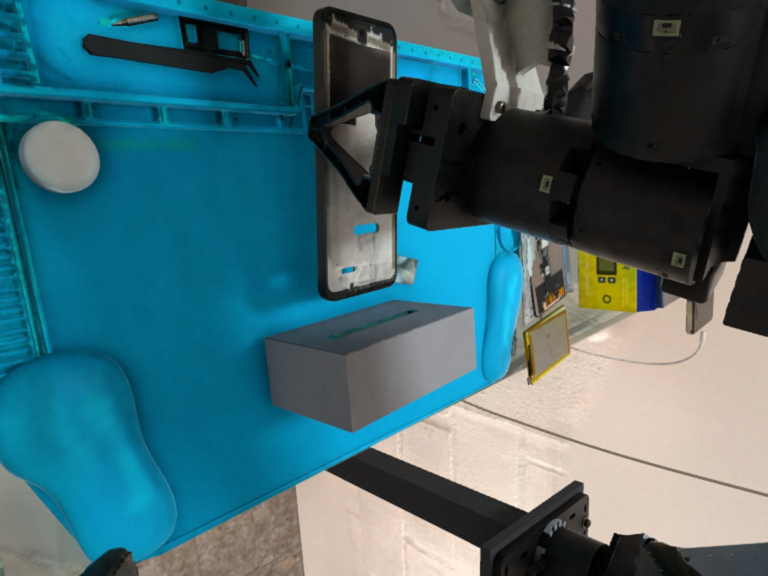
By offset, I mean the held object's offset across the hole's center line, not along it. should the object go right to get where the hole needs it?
yes

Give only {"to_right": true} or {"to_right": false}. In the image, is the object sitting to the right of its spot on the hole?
{"to_right": false}

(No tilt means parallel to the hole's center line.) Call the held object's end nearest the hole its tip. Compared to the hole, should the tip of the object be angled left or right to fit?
Right.

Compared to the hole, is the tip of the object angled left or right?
Left.
